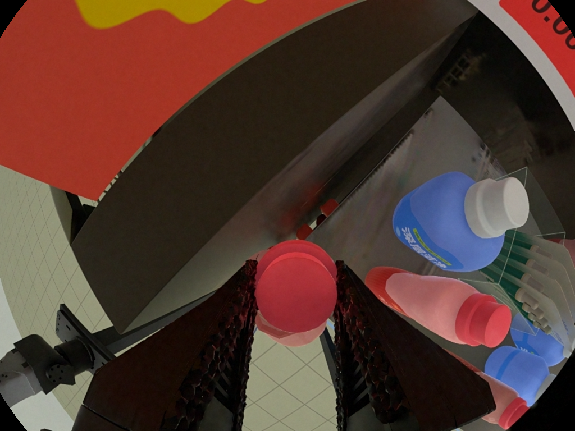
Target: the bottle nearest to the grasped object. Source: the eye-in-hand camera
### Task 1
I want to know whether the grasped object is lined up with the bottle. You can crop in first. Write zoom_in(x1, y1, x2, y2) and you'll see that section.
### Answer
zoom_in(210, 180, 440, 410)
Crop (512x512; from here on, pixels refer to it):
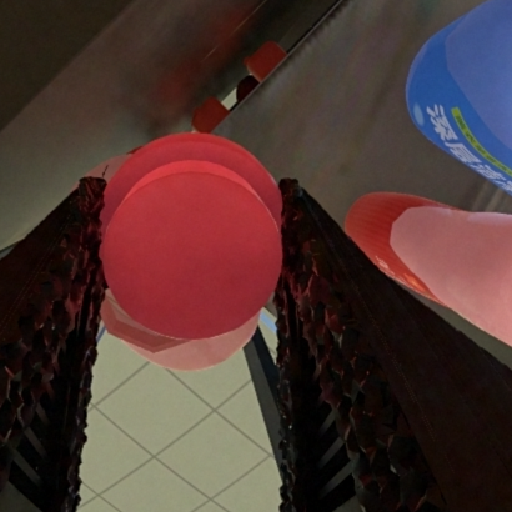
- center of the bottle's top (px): [155, 292]
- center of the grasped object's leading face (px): [191, 221]
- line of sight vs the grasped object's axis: 13°
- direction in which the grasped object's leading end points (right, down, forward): [0.03, 0.05, 1.00]
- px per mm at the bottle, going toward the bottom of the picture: 4.1
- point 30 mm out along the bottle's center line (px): [145, 337]
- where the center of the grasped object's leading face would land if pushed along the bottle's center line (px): [191, 213]
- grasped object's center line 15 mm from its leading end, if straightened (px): [192, 233]
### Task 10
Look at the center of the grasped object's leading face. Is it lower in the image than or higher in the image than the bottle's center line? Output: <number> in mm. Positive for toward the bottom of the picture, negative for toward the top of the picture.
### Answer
-18.8
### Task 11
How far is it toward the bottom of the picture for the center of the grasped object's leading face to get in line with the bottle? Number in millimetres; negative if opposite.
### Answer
+18.8
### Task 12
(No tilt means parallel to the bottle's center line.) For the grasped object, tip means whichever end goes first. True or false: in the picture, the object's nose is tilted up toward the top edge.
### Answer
True
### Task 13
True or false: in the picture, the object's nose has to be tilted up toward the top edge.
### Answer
False
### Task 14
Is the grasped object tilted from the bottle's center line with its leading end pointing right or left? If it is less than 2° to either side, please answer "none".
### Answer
none
